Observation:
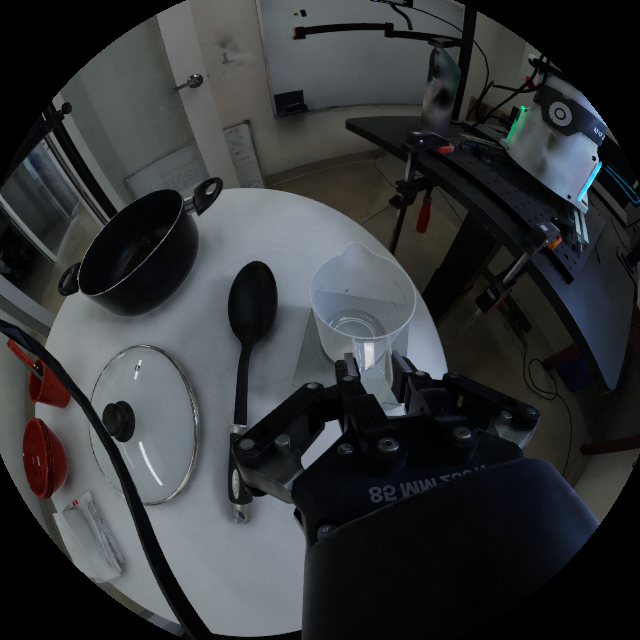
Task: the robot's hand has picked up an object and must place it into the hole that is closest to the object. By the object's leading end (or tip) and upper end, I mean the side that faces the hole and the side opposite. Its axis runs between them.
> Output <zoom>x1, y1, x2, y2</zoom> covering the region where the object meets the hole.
<zoom>290, 270, 430, 410</zoom>
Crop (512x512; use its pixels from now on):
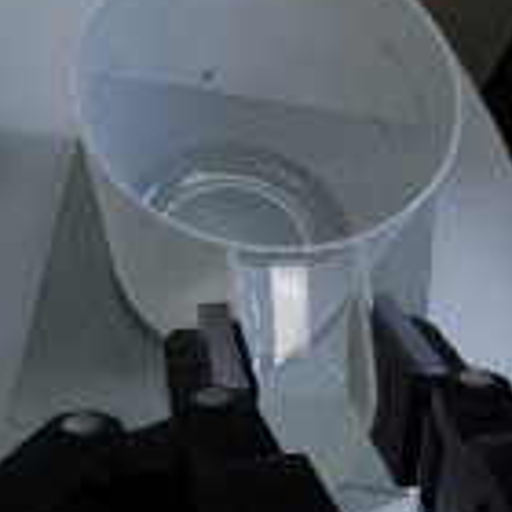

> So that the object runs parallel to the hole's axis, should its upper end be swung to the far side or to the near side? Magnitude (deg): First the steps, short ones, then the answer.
If it were straight, the object would be seen about 22° from end-on
It's seen about 26° from end-on
Its upper end leans 26 - 22 = 4° to the far side, so its leading end points to the near side
Answer: near side, 4°

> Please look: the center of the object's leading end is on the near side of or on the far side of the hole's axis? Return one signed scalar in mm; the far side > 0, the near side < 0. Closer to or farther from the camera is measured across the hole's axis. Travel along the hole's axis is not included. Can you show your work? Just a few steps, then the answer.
Leading end at (231,254), hole at (233,253)
Gap along the axis ≈ 8.4 mm
Pushed straight in, it lands at (229,264)
Its miss has a component of 11.7 px to the near side
Scale that way ≈ 3.14 px/mm
Offset = 11.7 / 3.14 = 3.7 mm
Answer: -3.7
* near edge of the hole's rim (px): (206,372)
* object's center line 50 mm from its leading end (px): (251,162)
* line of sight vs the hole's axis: 22°
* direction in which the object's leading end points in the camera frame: [0.03, 0.51, 0.86]
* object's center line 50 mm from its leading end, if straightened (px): (248,176)
